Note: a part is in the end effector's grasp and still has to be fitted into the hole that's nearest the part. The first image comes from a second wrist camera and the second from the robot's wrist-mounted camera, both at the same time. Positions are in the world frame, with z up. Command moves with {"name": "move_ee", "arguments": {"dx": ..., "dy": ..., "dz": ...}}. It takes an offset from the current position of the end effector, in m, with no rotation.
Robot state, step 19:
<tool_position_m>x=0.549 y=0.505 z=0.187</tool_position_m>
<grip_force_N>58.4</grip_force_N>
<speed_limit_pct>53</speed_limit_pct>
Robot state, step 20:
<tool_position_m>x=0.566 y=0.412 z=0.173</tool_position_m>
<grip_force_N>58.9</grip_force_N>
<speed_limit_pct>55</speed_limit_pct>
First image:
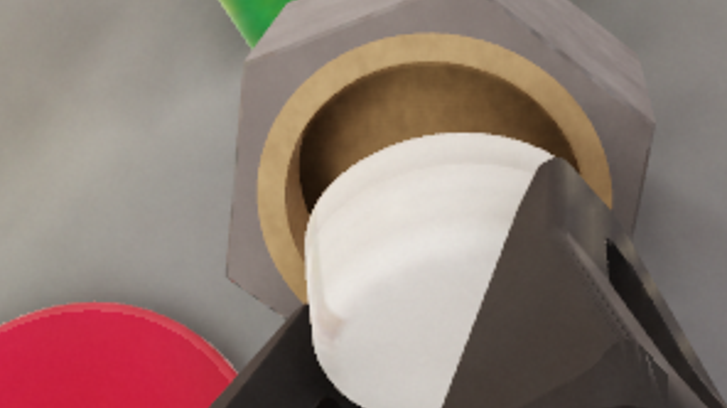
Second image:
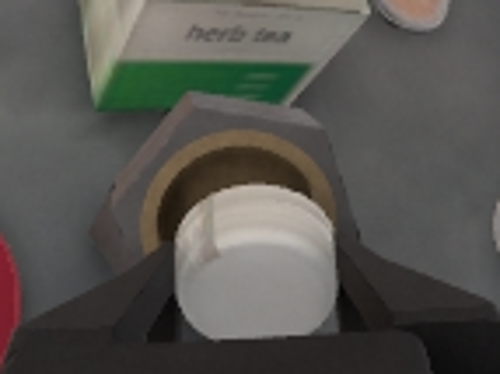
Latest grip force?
58.9 N
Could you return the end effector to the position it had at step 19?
{"name": "move_ee", "arguments": {"dx": -0.017, "dy": 0.093, "dz": 0.014}}
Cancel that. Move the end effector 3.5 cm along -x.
{"name": "move_ee", "arguments": {"dx": -0.035, "dy": 0.000, "dz": 0.000}}
